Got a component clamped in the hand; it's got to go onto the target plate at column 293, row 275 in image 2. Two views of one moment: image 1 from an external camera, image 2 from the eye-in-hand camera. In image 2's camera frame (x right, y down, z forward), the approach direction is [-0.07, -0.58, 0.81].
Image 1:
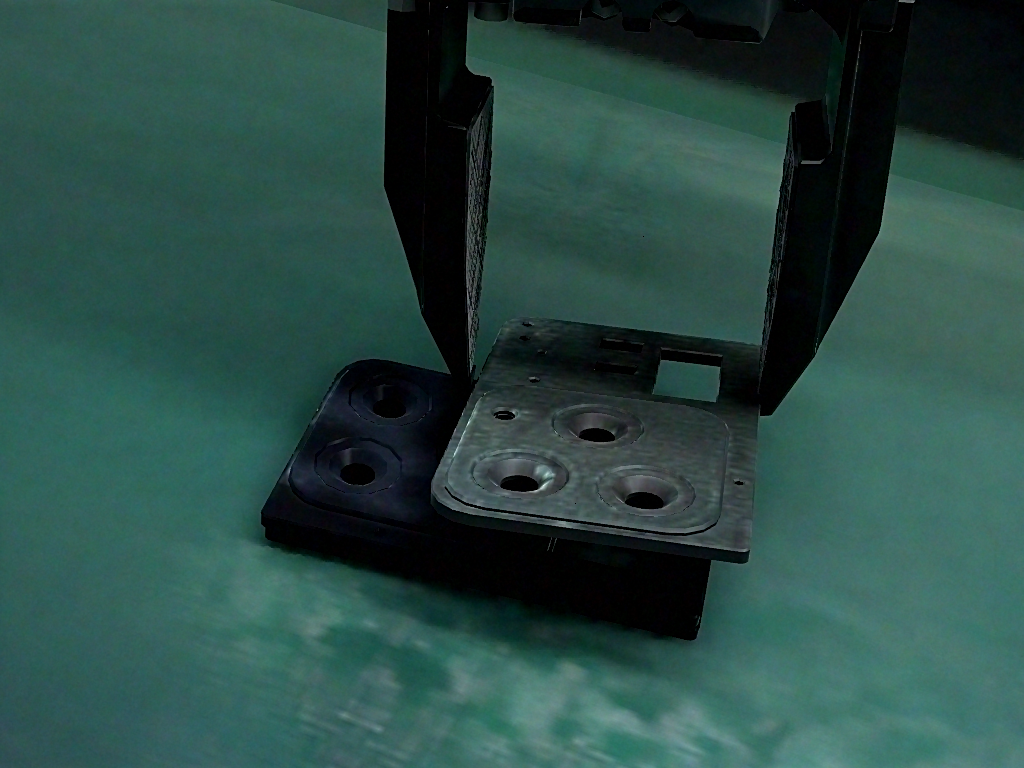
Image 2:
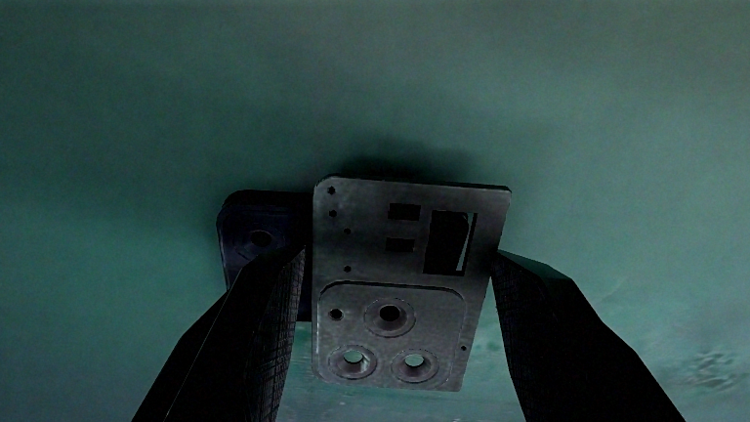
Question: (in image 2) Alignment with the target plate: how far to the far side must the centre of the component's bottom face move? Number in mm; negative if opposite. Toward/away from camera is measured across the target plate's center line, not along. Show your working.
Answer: Image 2: leading end at [397, 295], target plate at [293, 275]
Image 1: leading end at [610, 428], target plate at [423, 452]
Let g be the gap along the axis, d the offset away from image 2's camera, and s the offset to the right in image 2
s ≈ 31.8 mm
In image 2 it looks 2.5 mm out along the axis: 0.71 g + 0.69 d - 0.13 s = 2.5
In image 1 it looks 7.3 mm out along the axis: 0.78 g - 0.62 d - 0.08 s = 7.3
Solving: g = 11.1 mm, d = -1.9 mm
Final answer: 1.9

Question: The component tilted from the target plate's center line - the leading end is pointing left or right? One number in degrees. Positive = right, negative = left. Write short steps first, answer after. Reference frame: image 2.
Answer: Leading end at [397, 295]
10 mm back along its center line: [399, 319]
If it were straight, that would be at [401, 323]
The difference has a component of 2.9 px left
At about 3.6 px/mm, that's 2.9 / 3.6 = 0.8 mm
Its tail end leans asin(0.8 / 10) = 5° that way, so its leading end points right
Final answer: 5

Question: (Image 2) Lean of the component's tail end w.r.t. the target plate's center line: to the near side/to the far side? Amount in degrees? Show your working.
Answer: If it were straight, the component would be seen about 49° from end-on
It's seen about 39° from end-on
Its tail end leans 49 - 39 = 10° to the near side, so its leading end points to the far side
Final answer: near side, 10°

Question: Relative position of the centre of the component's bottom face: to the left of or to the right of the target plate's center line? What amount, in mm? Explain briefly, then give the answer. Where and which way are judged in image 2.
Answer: Leading end at [397, 295], target plate at [293, 275]
Gap along the axis ≈ 11.1 mm
Pushed straight on, it lands at [393, 269]
Its miss has a component of 99.9 px right
Scale that way ≈ 3.14 px/mm
Offset = 99.9 / 3.14 = 31.8 mm
Final answer: right, 31.8 mm

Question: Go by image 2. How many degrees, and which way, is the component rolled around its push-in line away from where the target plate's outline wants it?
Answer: 2° counterclockwise.
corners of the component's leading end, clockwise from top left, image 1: [506, 324], [763, 355], [748, 565], [419, 518]
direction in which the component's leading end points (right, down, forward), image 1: [-0.05, 0.89, 0.45]
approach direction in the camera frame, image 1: [-0.11, 0.80, 0.59]
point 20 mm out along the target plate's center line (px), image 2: [285, 327]
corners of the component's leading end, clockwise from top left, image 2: [313, 171], [510, 186], [458, 386], [312, 377]
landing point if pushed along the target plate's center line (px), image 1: [601, 477]

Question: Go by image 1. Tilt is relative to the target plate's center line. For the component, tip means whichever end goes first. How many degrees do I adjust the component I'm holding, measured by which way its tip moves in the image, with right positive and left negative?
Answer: -4°
